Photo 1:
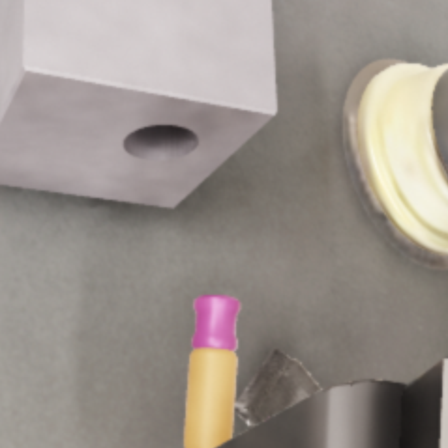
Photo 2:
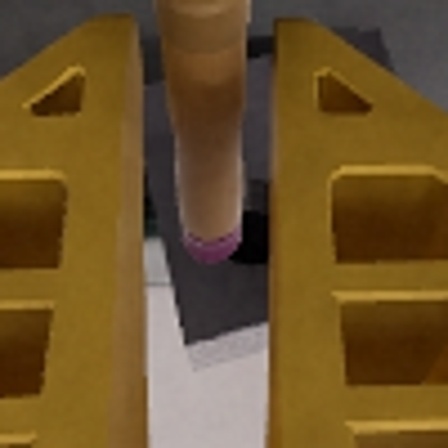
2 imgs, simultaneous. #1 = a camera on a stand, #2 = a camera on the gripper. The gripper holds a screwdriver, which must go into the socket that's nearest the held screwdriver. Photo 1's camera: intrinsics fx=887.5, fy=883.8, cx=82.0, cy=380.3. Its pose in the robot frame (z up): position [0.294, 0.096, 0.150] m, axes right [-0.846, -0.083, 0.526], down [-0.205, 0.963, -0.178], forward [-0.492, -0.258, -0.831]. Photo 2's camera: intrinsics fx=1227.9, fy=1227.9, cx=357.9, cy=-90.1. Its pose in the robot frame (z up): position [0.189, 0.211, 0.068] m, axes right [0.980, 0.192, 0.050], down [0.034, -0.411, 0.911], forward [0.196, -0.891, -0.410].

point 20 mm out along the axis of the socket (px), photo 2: (254, 196)
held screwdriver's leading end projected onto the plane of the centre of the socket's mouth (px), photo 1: (211, 135)
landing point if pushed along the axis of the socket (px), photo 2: (214, 268)
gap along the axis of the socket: 30.0 mm
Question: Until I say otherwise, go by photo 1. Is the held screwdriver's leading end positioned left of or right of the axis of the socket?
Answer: right
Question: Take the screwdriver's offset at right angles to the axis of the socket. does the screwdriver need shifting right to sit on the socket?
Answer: no
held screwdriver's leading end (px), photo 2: (211, 235)
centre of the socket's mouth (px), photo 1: (160, 143)
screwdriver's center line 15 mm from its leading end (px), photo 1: (211, 386)
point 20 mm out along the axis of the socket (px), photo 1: (162, 248)
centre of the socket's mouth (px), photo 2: (252, 221)
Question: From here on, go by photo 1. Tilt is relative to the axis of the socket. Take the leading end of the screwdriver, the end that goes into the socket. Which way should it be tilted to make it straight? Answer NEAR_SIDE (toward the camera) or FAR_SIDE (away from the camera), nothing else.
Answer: FAR_SIDE
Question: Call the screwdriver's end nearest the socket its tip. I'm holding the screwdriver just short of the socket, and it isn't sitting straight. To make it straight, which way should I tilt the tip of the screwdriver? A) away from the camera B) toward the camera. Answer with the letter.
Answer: A
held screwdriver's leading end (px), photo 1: (217, 298)
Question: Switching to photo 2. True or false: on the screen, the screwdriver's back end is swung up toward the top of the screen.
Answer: True
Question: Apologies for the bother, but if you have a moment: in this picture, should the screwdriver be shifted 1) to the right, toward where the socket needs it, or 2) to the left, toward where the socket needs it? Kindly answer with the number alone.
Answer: 1
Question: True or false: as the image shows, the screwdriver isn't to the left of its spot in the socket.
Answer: False
